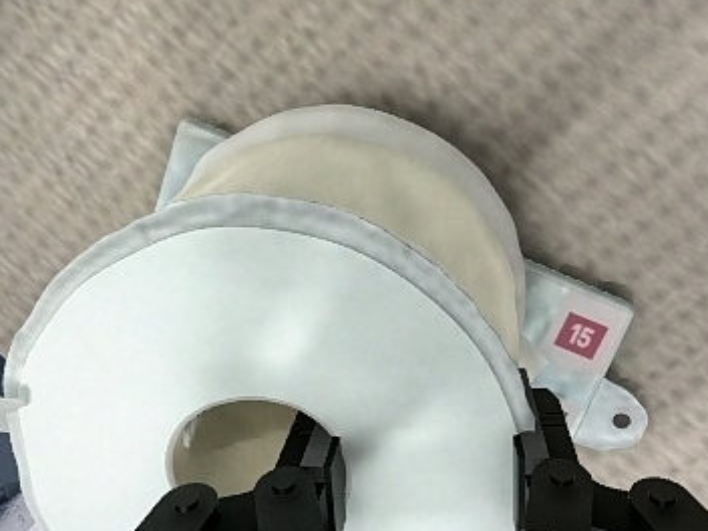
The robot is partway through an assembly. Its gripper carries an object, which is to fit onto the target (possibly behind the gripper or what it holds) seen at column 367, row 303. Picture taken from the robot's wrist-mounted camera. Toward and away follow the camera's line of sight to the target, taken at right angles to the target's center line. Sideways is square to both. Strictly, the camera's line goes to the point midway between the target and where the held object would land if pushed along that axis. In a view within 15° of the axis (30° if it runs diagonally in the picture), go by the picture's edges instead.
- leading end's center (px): [332, 281]
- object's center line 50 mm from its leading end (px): [295, 356]
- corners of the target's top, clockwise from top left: [176, 118], [642, 309], [552, 483], [129, 299]
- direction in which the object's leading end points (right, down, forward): [0.13, -0.29, 0.95]
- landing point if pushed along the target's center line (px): [338, 273]
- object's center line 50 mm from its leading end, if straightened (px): [284, 351]
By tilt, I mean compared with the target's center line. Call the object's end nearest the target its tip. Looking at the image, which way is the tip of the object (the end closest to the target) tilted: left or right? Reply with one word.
left
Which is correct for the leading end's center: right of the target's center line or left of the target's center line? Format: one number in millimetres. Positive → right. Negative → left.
-14.9
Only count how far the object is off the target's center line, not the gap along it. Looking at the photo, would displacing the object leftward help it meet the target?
No
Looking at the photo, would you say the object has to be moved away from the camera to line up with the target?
Yes
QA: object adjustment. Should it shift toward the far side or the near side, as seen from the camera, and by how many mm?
Far side, 4.4 mm
